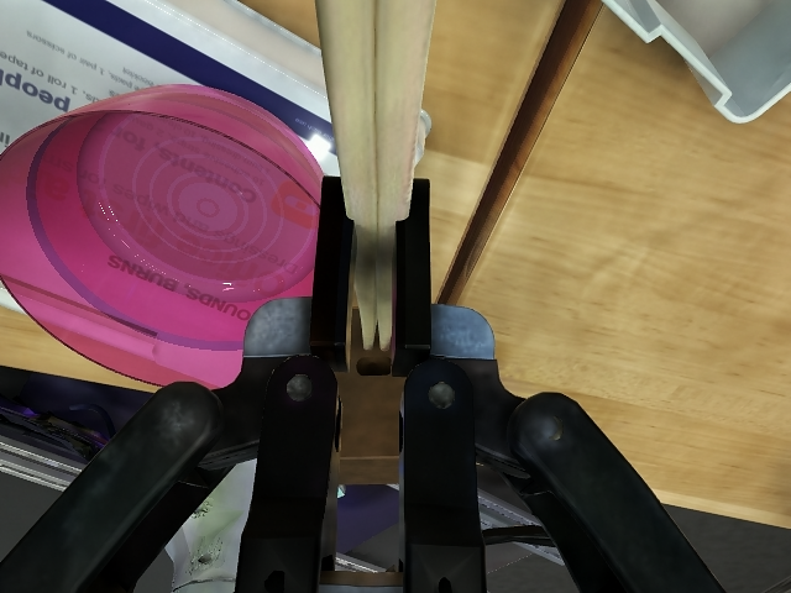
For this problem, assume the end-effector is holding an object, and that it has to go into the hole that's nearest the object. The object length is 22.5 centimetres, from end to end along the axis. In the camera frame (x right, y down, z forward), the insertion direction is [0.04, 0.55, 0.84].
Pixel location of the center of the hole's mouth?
[374, 366]
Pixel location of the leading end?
[376, 347]
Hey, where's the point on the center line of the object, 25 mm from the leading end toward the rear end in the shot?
[376, 334]
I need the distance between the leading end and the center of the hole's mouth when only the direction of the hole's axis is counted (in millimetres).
1.6
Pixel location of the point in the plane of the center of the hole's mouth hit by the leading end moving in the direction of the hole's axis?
[376, 349]
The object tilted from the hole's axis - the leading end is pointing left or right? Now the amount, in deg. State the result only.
2 degrees left
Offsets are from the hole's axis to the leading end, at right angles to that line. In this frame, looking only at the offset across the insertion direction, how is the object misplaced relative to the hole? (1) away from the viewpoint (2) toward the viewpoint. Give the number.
1
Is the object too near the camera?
No
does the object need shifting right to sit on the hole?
no
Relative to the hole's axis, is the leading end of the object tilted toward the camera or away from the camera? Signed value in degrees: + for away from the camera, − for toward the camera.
18
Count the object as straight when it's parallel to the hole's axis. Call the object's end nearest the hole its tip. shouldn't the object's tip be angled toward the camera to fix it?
yes
